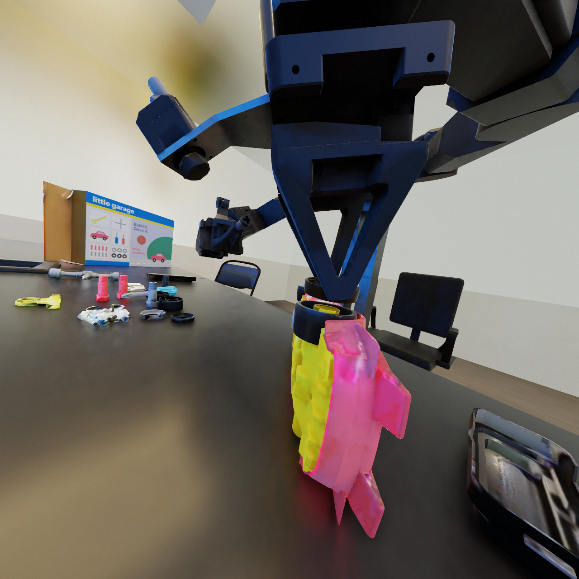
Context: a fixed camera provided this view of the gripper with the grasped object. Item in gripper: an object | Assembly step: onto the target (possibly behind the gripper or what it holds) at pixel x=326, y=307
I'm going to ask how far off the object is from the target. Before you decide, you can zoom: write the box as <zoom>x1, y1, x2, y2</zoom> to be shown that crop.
<zoom>290, 270, 390, 370</zoom>
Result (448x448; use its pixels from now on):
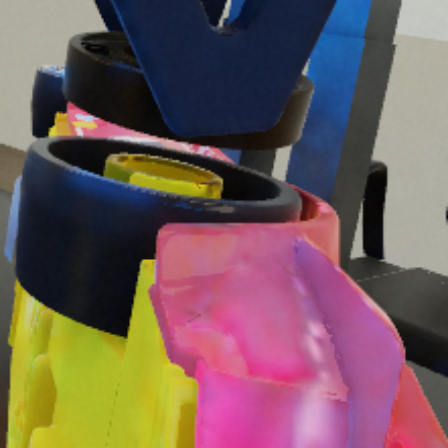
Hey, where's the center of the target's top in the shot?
(164, 167)
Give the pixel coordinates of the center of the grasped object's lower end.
(178, 109)
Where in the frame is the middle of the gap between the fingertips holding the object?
(188, 95)
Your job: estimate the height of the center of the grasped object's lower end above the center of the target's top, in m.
0.0111 m
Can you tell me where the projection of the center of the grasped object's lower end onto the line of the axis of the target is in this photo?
(176, 105)
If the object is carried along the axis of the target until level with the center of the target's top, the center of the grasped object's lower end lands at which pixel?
(165, 175)
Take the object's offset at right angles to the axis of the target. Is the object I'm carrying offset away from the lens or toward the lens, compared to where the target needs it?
It's offset toward the lens.
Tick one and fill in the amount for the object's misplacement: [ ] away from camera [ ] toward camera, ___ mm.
Toward camera, 6.1 mm
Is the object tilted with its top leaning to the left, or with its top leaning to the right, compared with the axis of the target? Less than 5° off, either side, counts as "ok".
ok
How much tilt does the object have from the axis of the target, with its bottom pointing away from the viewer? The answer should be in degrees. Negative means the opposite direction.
7
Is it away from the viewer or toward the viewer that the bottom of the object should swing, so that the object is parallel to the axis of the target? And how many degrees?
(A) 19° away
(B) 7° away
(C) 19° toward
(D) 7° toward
D
